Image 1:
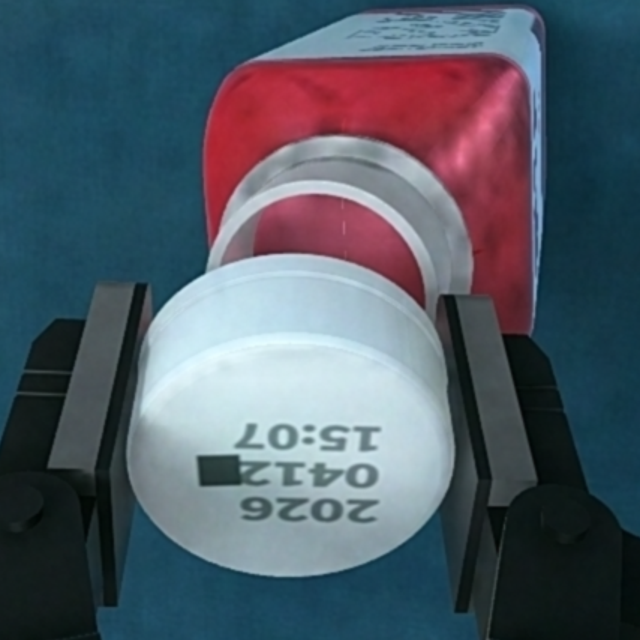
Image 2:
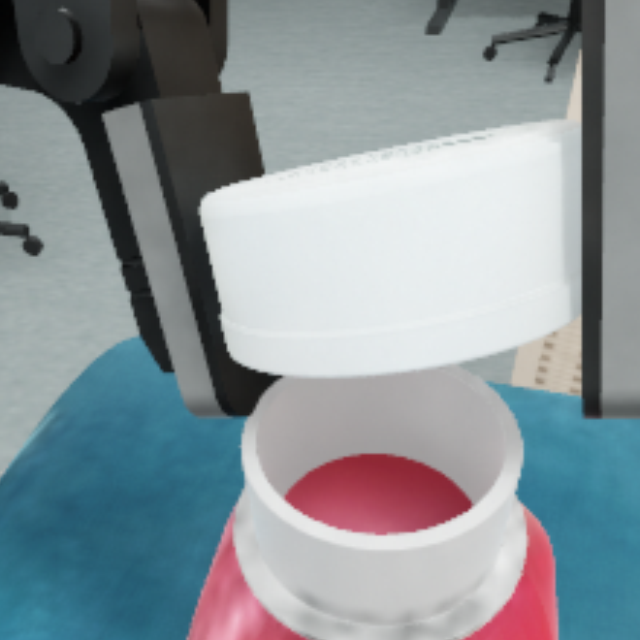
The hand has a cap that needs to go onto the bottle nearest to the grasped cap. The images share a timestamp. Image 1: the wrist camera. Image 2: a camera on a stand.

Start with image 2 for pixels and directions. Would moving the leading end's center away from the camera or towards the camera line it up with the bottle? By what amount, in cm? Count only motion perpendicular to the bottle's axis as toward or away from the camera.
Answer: Towards, 0.67 cm

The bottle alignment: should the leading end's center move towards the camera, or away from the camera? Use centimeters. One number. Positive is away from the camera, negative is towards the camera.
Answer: -0.67

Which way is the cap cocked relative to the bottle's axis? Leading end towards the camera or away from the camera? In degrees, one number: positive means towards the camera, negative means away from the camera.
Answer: +20

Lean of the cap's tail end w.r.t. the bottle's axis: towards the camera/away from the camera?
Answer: Away

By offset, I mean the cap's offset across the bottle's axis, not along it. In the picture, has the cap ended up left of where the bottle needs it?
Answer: No

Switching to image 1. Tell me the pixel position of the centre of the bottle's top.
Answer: (319, 297)

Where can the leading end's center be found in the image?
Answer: (292, 378)

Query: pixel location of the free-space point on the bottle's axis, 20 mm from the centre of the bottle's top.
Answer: (286, 347)

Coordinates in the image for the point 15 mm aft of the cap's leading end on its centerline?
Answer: (291, 460)

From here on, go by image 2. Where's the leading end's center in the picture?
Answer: (399, 314)

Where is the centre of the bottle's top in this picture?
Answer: (378, 434)

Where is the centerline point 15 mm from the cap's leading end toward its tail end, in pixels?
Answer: (382, 176)

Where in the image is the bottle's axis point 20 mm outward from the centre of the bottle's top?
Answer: (381, 295)

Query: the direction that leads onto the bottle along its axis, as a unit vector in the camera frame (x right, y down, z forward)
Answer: [0.09, 0.70, 0.71]

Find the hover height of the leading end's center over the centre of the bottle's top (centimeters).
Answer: 1.30 cm

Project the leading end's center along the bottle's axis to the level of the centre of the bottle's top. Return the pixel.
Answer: (395, 398)

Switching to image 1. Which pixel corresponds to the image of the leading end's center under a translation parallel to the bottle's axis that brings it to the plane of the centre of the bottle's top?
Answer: (313, 343)

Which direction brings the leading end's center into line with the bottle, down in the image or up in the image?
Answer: Up

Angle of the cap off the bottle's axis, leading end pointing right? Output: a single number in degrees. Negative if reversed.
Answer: -12
